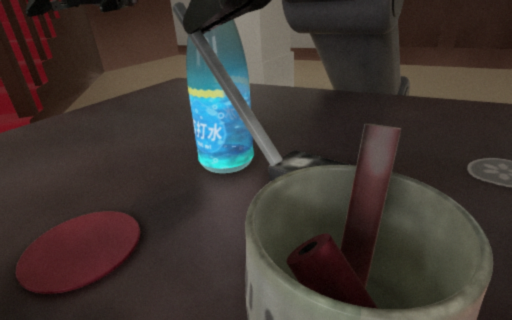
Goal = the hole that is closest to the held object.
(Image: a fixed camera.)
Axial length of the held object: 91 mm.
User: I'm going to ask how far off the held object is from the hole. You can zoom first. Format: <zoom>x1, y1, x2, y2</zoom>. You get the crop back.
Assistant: <zoom>230, 70, 460, 300</zoom>
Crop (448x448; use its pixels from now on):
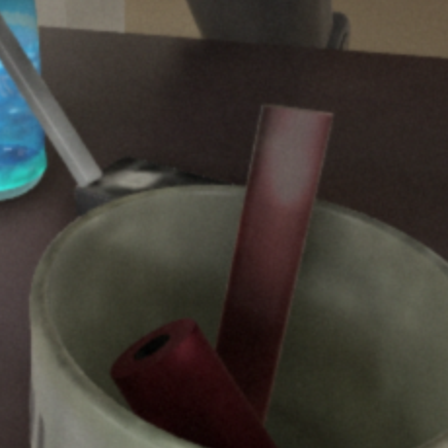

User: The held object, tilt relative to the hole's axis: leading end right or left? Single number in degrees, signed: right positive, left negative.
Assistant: 0

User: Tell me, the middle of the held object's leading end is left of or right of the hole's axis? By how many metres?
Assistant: Right, 0.009 m

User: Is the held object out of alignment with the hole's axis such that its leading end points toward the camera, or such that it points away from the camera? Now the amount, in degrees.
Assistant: 0°

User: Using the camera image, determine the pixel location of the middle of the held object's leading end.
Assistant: [92, 182]

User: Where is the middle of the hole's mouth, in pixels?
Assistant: [151, 346]

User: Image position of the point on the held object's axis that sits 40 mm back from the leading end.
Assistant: [5, 44]

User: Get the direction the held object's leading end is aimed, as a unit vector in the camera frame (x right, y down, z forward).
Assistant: [0.53, 0.84, -0.06]

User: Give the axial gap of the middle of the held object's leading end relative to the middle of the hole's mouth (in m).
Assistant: 0.040 m

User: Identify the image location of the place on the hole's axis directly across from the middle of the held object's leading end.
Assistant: [59, 203]

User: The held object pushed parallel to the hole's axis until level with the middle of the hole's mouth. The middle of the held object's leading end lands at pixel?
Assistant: [184, 323]

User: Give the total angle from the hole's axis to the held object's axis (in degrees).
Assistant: 1°
